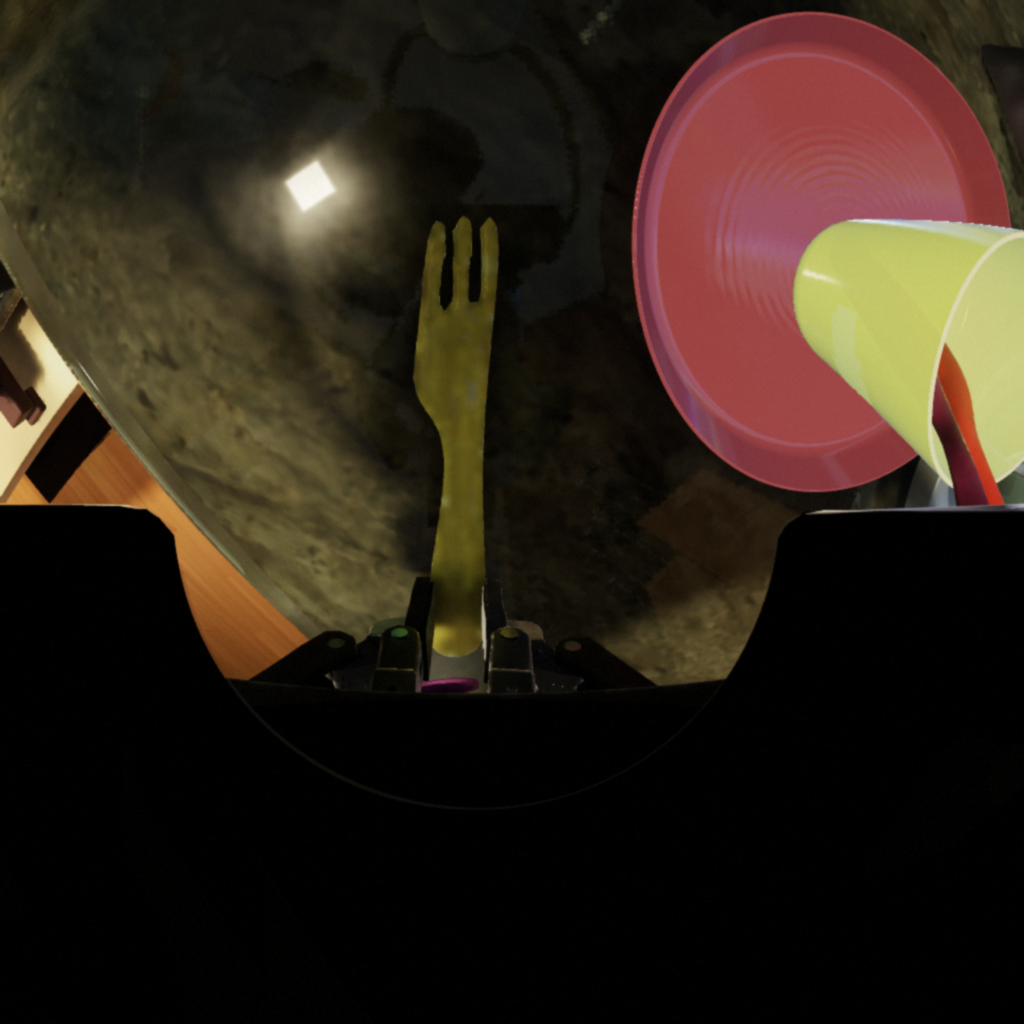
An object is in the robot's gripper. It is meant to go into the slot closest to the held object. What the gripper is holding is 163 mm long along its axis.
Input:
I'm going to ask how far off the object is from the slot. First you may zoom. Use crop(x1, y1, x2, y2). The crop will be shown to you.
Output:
crop(290, 450, 580, 740)
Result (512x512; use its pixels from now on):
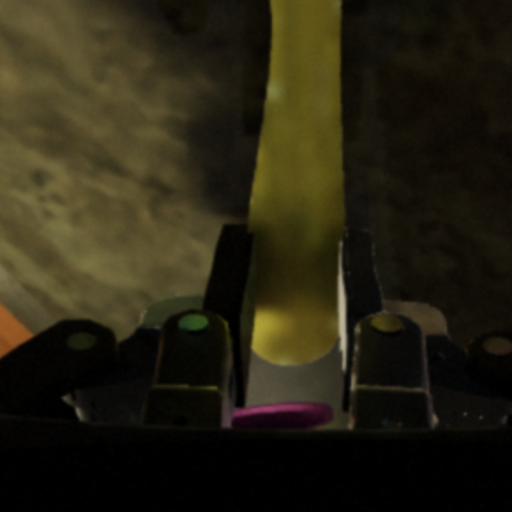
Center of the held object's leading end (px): [293, 362]
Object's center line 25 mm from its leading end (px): [291, 283]
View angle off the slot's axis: 36 deg
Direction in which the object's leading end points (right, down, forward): [-0.05, 0.87, 0.49]
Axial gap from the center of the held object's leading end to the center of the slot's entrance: 15.7 mm
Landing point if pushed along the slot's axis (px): [301, 401]
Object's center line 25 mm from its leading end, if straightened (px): [279, 290]
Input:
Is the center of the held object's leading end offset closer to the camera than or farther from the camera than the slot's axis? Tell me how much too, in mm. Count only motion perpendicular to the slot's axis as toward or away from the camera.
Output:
3.7 mm farther
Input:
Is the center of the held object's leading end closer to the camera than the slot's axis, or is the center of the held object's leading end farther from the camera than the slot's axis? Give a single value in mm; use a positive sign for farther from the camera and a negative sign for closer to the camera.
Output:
3.7
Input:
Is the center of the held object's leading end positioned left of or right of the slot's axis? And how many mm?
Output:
8.7 mm right
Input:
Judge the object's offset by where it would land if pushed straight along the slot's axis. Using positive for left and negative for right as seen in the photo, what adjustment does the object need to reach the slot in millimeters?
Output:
+8.7 mm
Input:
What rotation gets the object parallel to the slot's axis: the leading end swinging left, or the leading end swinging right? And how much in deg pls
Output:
7 deg right
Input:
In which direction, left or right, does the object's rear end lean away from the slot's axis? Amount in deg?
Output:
7 deg right
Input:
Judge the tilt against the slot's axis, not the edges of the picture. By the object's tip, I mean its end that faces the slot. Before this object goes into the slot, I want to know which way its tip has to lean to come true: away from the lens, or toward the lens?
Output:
Away from the lens
